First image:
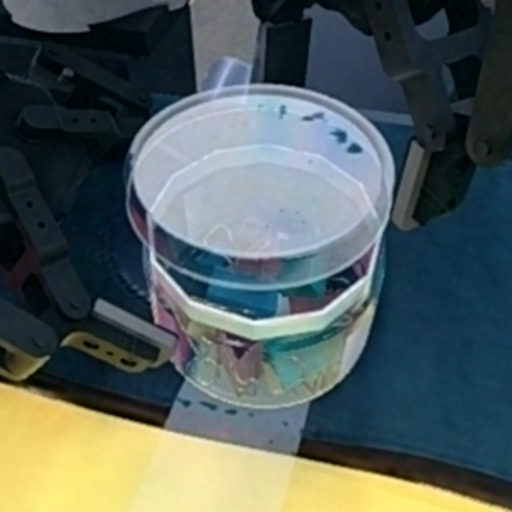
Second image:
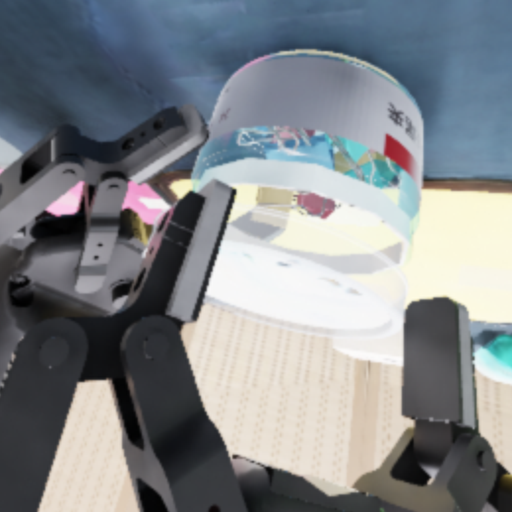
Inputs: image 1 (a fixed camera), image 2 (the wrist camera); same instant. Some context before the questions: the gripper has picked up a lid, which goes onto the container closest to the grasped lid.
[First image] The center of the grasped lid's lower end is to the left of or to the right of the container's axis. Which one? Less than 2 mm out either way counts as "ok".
Left
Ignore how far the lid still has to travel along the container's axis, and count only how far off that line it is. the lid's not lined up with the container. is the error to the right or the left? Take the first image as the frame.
to the left
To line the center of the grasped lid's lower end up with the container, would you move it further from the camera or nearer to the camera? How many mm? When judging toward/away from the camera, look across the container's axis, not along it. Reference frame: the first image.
Nearer, 7 mm
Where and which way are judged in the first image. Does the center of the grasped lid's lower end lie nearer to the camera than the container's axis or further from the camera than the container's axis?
Further
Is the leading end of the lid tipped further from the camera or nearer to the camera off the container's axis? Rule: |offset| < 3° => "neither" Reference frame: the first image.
neither
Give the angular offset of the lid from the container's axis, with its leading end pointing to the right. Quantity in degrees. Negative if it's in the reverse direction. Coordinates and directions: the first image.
0
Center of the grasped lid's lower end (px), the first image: [256, 183]
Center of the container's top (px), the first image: [263, 220]
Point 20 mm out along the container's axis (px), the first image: [263, 186]
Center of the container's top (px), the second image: [294, 237]
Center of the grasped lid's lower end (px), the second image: [274, 264]
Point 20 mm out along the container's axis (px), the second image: [285, 283]
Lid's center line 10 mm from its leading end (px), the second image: [268, 289]
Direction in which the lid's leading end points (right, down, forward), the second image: [0.26, -0.81, 0.52]
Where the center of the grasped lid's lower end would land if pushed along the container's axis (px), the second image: [281, 231]
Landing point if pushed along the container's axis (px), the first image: [255, 208]
